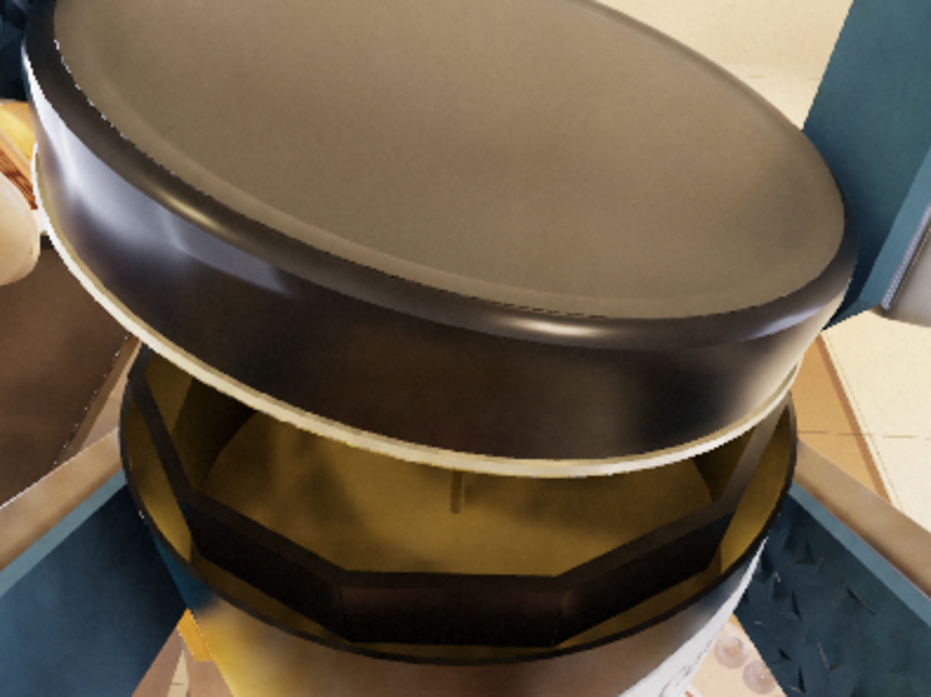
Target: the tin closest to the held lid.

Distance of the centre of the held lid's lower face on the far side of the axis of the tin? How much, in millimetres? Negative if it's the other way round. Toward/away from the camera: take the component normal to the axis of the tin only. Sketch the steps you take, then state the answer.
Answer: Bottom at (453, 196), tin at (458, 330)
Gap along the axis ≈ 8.6 mm
Pushed straight on, it lands at (452, 280)
Its miss has a component of 50.2 px farther from the camera
Scale that way ≈ 6.12 px/mm
Offset = 50.2 / 6.12 = 8.2 mm
Answer: +8.2
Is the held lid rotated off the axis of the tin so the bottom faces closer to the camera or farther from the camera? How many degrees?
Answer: 0°
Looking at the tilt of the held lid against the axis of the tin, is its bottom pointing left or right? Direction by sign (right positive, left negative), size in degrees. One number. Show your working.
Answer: Bottom at (453, 196)
10 mm back along its center line: (481, 80)
If it were straight, that would be at (455, 76)
The difference has a component of 26.5 px right
At about 12.44 px/mm, that's 26.5 / 12.44 = 2.1 mm
Its top leans asin(2.1 / 10) = 12° that way, so its bottom points left
Answer: -12
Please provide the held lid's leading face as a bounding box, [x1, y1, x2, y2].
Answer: [33, 31, 799, 477]
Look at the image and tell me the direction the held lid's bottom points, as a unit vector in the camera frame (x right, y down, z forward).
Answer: [-0.22, 0.61, 0.76]
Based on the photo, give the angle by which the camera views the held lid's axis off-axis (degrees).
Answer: 63
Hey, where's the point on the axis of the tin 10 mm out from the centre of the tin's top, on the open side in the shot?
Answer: (460, 230)
